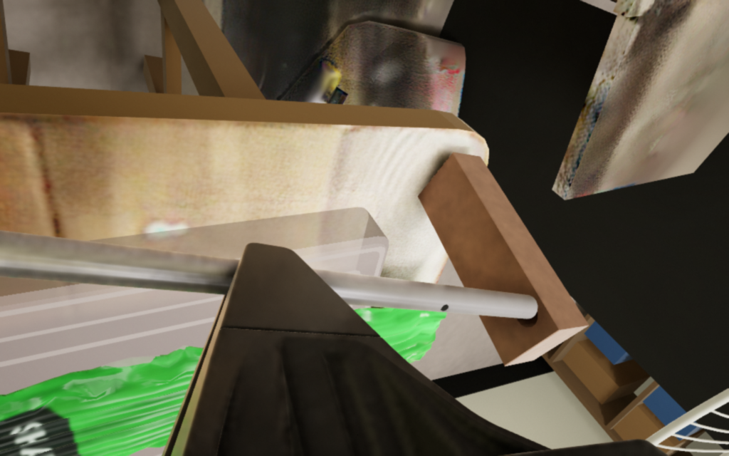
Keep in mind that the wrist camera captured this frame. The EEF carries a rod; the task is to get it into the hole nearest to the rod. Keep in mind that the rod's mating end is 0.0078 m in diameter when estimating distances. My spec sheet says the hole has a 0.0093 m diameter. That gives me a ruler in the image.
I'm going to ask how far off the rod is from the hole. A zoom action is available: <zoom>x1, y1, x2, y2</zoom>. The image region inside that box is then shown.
<zoom>470, 260, 580, 370</zoom>
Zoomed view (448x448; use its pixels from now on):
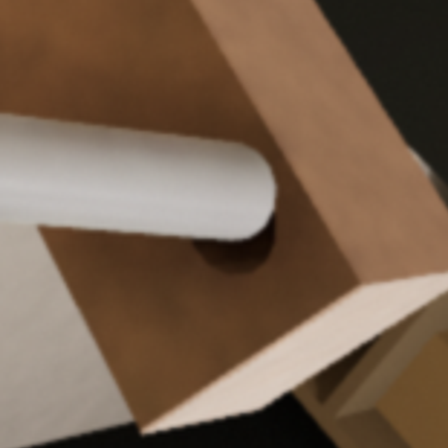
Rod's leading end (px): (242, 192)
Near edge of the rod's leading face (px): (283, 187)
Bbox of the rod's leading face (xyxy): [203, 144, 283, 240]
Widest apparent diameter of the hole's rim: 111 px
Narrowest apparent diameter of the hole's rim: 86 px
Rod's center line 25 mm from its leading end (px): (27, 170)
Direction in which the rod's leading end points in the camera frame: [0.83, 0.16, 0.54]
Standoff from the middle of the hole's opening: 7 mm
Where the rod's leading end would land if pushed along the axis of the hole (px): (297, 186)
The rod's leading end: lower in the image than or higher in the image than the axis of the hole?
Higher
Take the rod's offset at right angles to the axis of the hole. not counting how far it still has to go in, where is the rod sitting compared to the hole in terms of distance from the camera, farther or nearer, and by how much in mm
nearer, 7 mm
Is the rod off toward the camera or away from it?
toward
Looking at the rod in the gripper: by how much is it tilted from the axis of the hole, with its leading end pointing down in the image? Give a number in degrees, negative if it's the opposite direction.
7.4
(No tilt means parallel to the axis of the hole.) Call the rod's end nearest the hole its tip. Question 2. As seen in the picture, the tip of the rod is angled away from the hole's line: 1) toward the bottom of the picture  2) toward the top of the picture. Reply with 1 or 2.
1
